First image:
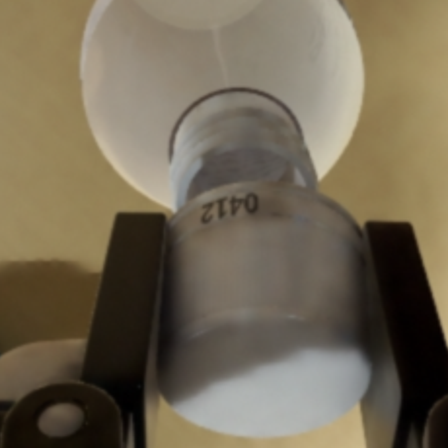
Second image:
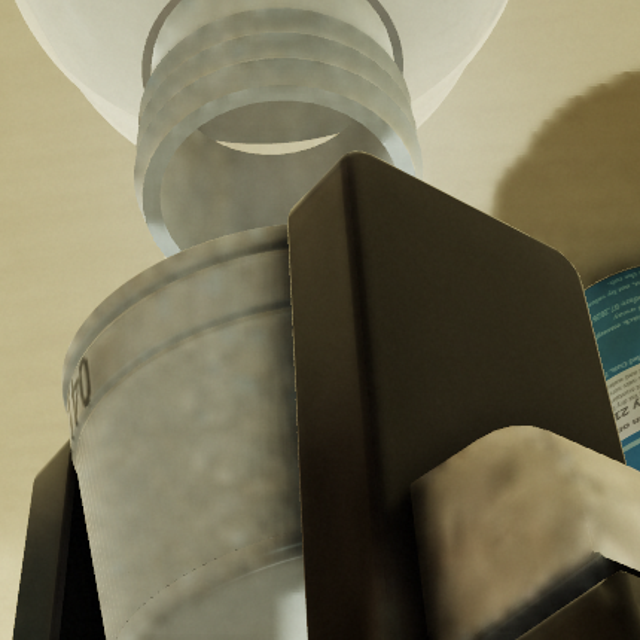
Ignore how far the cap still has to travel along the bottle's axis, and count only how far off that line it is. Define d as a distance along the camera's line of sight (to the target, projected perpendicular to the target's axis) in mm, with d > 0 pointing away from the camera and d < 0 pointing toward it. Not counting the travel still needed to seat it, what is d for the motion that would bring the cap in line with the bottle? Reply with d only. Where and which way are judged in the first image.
1.9

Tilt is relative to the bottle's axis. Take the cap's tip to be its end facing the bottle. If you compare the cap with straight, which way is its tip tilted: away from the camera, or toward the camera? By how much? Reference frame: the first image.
Toward the camera, 13 degrees

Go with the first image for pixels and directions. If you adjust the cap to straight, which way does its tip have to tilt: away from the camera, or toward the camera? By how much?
Away from the camera, 13 degrees

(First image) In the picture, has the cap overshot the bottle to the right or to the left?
It has overshot to the right.

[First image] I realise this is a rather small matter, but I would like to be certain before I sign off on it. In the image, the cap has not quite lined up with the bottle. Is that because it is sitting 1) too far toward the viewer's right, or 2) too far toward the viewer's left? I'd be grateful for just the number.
1

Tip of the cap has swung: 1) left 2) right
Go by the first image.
2

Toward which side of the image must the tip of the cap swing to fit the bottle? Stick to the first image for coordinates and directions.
Left
